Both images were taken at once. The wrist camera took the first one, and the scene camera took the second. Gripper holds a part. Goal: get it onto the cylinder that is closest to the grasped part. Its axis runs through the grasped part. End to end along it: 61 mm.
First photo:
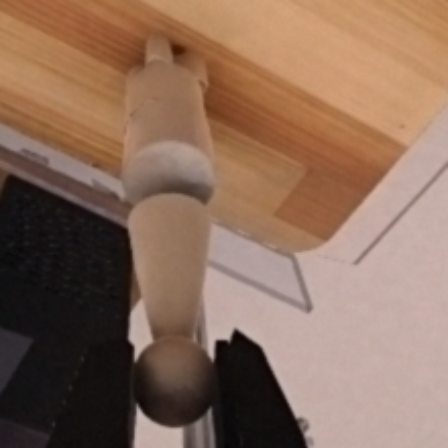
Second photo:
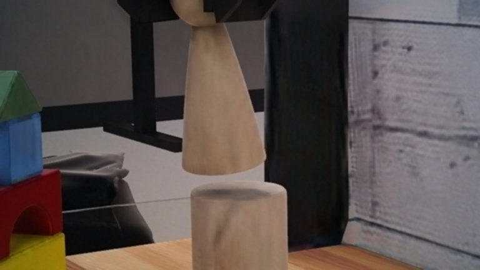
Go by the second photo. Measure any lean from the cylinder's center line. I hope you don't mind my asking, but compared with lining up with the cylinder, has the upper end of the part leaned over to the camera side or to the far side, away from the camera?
Camera side
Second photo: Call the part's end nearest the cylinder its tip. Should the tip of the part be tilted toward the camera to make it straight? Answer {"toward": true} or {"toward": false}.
{"toward": true}
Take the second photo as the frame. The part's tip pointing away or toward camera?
away
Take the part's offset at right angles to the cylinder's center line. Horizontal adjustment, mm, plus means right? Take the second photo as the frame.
4 mm
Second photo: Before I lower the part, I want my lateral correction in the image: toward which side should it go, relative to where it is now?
The right.
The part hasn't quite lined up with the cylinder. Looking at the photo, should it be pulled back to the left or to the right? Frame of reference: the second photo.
It should be pulled back to the right.
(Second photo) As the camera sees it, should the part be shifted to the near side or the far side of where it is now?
the far side
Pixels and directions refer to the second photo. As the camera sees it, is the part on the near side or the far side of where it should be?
the near side
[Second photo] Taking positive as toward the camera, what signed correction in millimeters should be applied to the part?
-7 mm
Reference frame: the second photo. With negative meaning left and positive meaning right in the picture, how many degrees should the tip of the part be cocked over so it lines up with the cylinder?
-5°
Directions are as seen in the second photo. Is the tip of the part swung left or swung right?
It's swung right.
